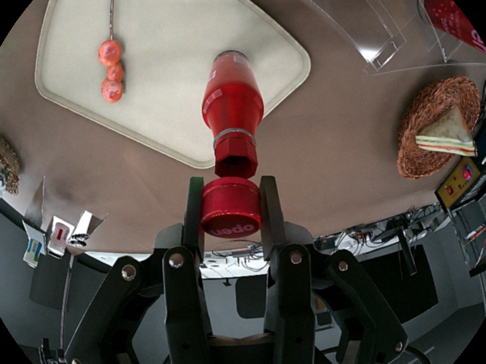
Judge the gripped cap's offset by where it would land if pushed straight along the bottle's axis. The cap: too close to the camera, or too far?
Too far

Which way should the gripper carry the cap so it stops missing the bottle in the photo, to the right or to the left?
It should carry it to the right.

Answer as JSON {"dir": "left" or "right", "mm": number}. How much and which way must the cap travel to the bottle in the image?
{"dir": "right", "mm": 3}
